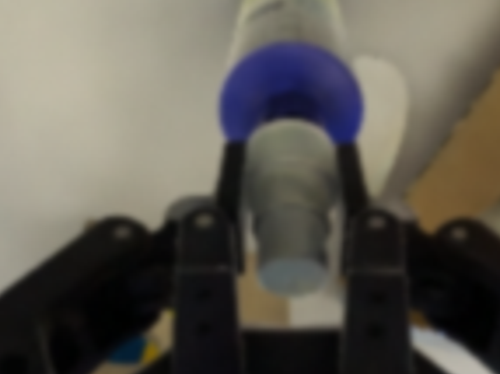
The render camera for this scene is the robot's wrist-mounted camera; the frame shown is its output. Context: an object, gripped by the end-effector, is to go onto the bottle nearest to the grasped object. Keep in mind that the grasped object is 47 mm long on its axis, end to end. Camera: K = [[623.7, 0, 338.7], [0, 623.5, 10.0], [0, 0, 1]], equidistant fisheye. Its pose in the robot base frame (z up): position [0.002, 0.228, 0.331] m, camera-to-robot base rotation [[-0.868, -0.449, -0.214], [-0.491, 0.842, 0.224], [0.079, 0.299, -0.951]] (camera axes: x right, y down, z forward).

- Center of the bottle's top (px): [290, 139]
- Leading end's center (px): [289, 155]
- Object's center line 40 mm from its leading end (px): [289, 255]
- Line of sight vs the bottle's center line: 29.3°
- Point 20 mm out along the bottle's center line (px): [291, 172]
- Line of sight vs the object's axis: 39.7°
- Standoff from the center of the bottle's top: 12.9 mm
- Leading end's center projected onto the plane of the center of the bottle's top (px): [289, 134]
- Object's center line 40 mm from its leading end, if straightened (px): [291, 237]
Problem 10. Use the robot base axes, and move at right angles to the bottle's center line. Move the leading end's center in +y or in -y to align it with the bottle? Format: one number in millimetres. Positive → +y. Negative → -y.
+1.4
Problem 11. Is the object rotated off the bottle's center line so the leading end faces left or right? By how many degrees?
Right, 0.8°
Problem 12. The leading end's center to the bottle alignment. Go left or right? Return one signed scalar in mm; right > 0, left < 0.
+0.4
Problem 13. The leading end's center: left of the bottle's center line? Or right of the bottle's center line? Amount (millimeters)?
Left, 0.4 mm
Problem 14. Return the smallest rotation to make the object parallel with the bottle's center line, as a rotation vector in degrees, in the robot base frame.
[8, 4, 0]
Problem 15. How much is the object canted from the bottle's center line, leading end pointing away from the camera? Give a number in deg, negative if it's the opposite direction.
-9.0
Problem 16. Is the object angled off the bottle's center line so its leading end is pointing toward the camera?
Yes
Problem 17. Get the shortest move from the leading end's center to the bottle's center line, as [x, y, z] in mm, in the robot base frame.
[-1.2, 1.4, 0.0]
